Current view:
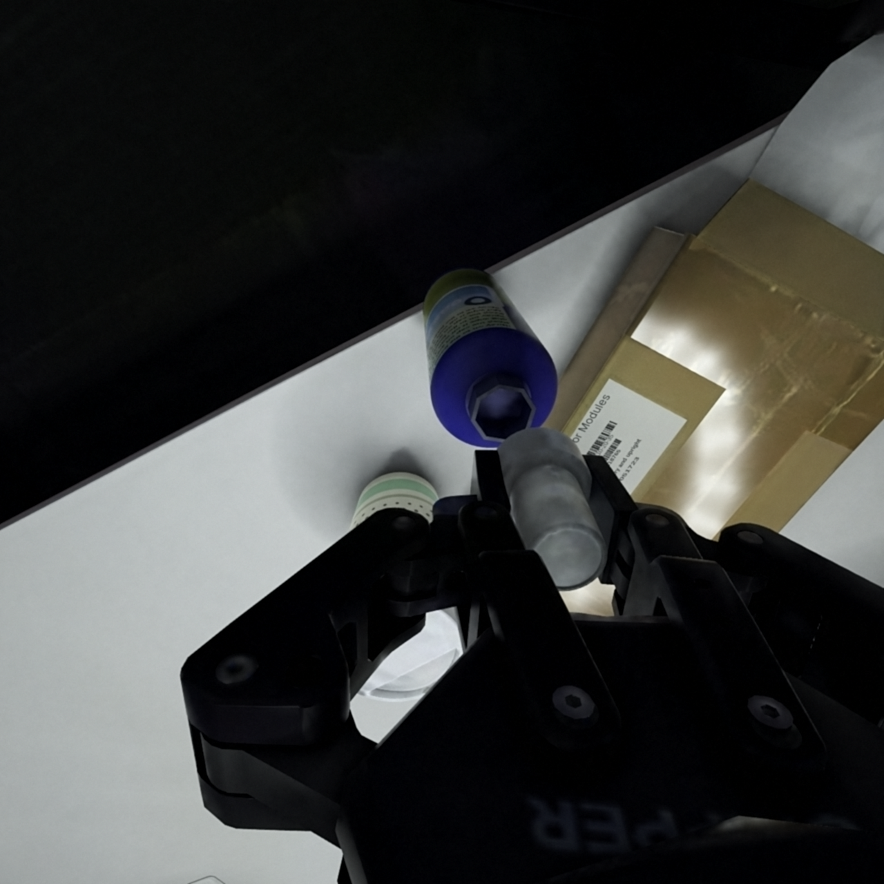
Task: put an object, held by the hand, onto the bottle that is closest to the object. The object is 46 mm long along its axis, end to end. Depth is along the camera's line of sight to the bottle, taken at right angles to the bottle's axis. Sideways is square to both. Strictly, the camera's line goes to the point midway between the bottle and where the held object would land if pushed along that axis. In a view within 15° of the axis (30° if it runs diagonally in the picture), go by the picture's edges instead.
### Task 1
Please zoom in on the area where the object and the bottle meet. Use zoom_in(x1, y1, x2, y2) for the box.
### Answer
zoom_in(370, 290, 720, 640)
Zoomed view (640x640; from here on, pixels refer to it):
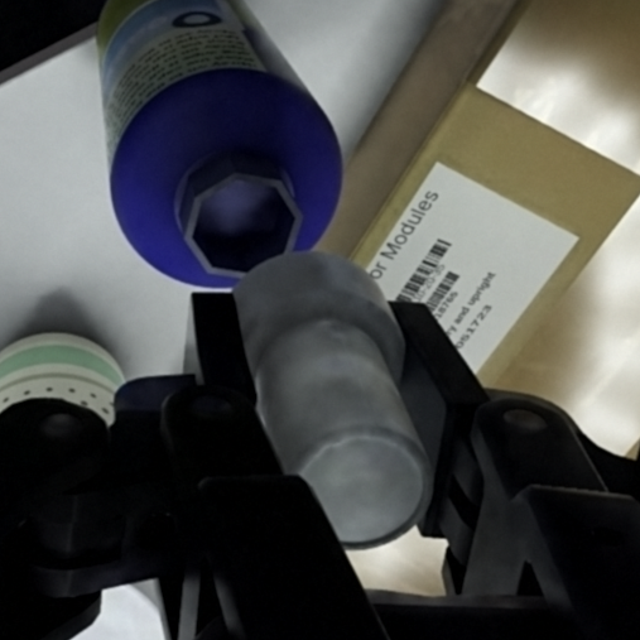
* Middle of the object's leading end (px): (303, 328)
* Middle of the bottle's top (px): (243, 228)
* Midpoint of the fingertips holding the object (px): (300, 345)
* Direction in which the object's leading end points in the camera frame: [-0.01, -0.41, 0.91]
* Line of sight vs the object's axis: 29 degrees
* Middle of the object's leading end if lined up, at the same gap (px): (276, 312)
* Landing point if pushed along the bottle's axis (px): (266, 242)
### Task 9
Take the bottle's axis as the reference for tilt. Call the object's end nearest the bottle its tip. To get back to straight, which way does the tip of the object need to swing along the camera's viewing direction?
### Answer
Toward the camera
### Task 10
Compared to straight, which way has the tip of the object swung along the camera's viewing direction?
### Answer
Away from the camera
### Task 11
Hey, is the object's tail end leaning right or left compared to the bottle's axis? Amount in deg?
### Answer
Left, 2 degrees
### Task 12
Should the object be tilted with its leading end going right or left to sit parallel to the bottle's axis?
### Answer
Left
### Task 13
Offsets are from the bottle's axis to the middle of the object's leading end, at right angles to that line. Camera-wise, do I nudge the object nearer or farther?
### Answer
nearer
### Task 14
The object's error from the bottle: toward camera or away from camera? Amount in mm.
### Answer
Away from camera, 5 mm.
